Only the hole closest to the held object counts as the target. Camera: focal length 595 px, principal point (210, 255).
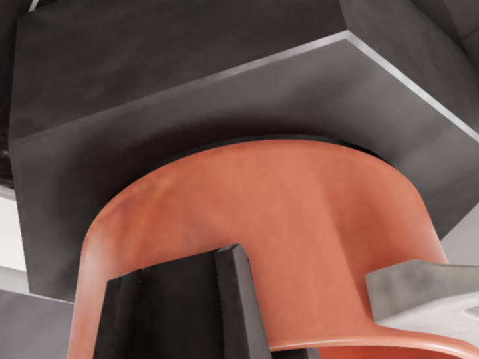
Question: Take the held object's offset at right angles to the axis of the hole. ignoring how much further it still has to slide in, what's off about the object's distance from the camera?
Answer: it's too close
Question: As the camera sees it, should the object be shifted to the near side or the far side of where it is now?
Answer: the far side
